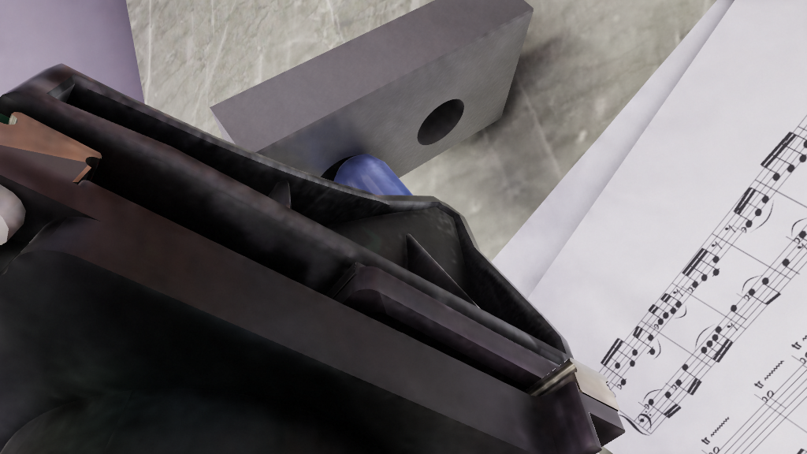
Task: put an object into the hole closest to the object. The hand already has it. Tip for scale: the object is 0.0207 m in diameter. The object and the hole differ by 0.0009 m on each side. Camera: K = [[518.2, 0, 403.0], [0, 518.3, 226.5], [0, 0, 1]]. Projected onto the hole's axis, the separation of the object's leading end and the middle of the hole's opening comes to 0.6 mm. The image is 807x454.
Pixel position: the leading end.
[349, 166]

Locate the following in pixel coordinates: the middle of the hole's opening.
[341, 179]

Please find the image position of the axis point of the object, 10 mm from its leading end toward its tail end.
[366, 187]

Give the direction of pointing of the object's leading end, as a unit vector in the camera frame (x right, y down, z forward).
[-0.62, -0.74, 0.28]

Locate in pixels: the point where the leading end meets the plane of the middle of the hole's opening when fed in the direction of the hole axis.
[348, 165]

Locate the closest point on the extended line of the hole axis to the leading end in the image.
[342, 180]

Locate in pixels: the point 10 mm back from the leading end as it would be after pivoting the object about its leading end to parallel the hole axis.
[365, 186]

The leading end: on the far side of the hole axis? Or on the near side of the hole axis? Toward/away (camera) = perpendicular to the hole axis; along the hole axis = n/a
near side

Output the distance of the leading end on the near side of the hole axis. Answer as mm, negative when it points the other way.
4.7

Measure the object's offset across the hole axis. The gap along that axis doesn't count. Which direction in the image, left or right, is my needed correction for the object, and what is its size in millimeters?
Left, 4.9 mm

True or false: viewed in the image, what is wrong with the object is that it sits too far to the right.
True

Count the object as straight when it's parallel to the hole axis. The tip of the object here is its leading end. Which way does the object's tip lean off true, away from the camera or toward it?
Toward
